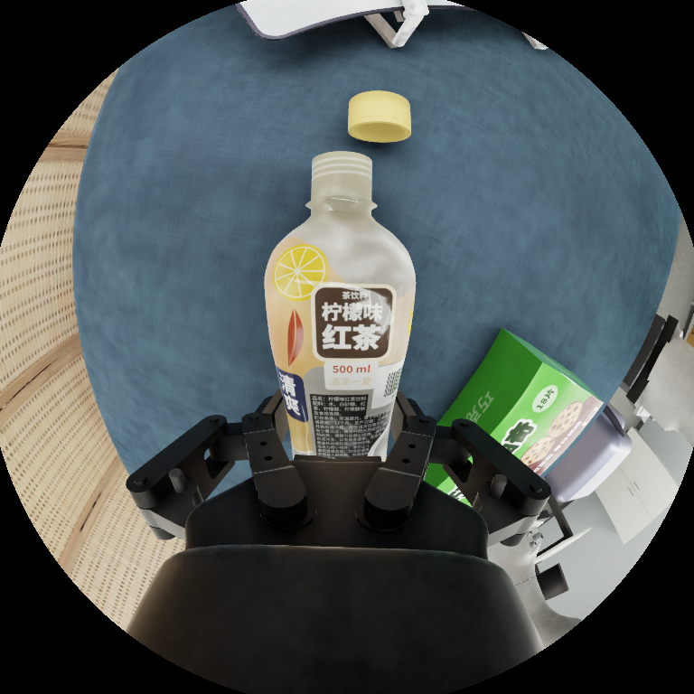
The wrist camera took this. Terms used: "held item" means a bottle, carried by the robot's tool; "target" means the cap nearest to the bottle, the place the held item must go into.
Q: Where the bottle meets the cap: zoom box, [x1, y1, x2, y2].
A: [180, 100, 500, 420]
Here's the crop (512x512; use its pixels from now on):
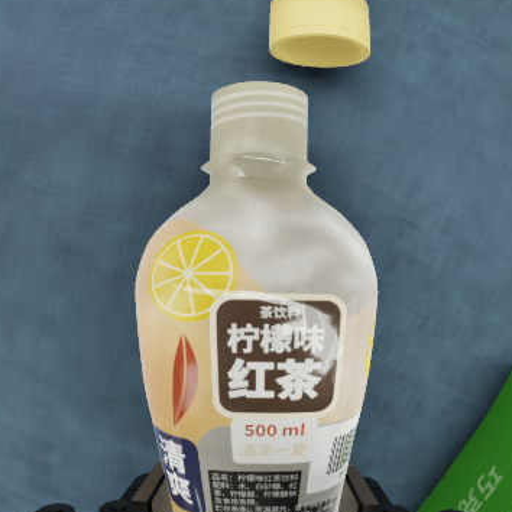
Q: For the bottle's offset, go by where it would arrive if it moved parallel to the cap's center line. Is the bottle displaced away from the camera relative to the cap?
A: No
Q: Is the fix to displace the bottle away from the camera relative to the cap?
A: Yes
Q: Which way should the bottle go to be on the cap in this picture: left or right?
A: right
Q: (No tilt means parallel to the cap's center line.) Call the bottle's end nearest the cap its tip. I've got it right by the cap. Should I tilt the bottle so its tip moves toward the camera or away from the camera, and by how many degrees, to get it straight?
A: Tip toward the camera, 5°
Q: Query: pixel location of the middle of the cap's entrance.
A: [319, 52]
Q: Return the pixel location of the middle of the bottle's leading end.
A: [259, 98]
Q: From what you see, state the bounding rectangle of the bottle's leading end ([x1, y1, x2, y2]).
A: [212, 81, 307, 112]
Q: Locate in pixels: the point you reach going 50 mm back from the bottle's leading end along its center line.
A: [257, 272]
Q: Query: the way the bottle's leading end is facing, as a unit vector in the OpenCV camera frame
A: [0.02, -0.93, -0.37]
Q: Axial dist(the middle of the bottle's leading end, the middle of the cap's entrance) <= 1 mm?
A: no
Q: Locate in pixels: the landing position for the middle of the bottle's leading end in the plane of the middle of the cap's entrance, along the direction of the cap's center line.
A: [260, 34]
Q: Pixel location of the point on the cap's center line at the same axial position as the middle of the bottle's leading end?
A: [319, 111]
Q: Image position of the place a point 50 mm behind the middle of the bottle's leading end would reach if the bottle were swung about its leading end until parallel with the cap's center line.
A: [258, 270]
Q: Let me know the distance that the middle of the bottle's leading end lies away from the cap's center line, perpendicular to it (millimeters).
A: 21.9 mm
